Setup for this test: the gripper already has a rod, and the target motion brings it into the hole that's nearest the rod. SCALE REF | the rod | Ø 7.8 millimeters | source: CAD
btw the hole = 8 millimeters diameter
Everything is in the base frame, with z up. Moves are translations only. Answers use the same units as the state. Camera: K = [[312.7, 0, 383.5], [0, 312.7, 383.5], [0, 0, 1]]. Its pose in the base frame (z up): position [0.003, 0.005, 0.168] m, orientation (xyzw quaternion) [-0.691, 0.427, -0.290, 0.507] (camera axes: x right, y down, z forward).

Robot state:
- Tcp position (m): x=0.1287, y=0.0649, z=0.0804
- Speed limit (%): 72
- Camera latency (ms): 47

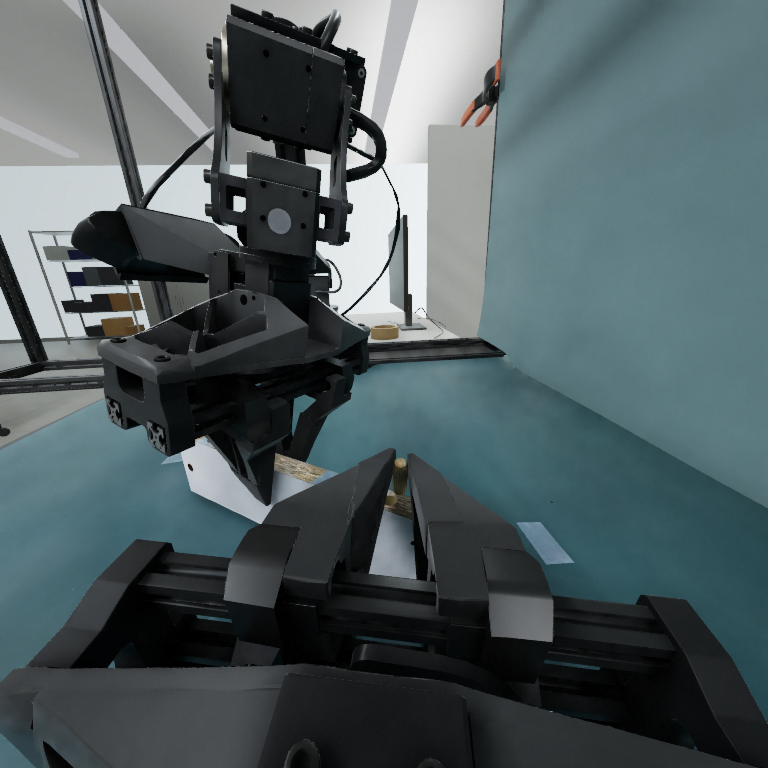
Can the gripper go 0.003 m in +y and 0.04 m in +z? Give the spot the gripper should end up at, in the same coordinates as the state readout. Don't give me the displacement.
x=0.1287, y=0.0679, z=0.1204
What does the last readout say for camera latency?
47 ms
